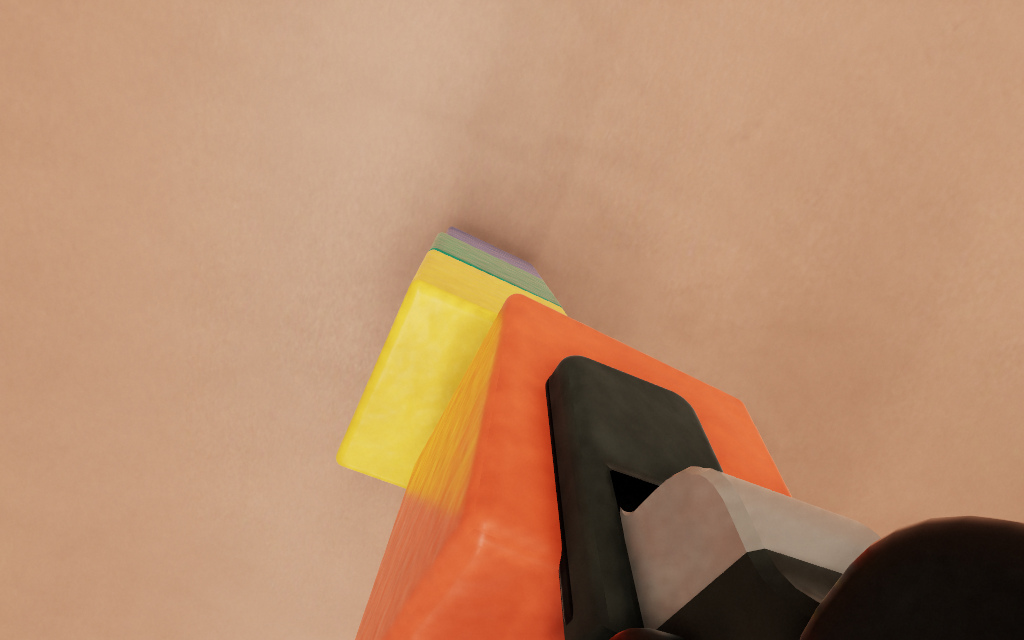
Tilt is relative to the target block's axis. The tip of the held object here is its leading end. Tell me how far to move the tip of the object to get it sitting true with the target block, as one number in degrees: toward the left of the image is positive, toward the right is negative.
11°

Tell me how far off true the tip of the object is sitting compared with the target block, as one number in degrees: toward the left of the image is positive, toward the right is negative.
-11°

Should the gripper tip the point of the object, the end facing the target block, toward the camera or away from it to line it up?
Away from it

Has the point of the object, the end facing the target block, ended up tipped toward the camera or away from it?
Toward the camera

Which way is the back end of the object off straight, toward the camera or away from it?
Away from the camera, by 11°.

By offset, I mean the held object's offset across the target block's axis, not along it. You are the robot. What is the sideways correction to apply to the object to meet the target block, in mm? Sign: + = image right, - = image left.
-21.4 mm

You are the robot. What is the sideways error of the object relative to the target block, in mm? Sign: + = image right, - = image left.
+21.4 mm

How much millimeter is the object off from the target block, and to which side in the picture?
21.4 mm to the right
